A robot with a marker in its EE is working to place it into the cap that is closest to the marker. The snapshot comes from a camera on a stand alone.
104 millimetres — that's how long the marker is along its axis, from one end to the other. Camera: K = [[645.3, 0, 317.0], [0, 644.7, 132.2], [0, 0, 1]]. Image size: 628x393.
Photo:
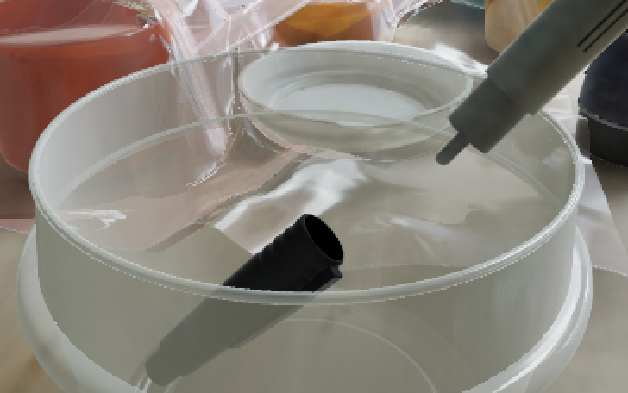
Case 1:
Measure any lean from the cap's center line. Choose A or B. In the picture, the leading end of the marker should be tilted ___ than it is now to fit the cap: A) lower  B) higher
B
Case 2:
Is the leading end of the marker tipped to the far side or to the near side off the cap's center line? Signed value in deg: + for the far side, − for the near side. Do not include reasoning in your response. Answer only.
+2.7
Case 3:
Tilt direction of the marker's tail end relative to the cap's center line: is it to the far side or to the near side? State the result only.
Near side
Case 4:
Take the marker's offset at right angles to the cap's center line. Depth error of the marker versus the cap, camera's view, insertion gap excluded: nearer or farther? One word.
nearer
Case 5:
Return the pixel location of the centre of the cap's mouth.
x=324, y=237
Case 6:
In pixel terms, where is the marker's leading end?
x=437, y=163
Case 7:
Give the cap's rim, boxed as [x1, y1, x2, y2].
[305, 215, 343, 260]
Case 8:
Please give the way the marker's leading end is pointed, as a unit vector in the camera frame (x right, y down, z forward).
[-0.64, 0.70, 0.32]
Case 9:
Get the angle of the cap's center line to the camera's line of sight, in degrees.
67.5°
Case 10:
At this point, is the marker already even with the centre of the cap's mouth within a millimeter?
No
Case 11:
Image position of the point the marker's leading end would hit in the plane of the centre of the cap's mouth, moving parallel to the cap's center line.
x=319, y=257
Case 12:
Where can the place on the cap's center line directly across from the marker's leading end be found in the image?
x=435, y=148
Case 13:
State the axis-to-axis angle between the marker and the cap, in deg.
6.6°
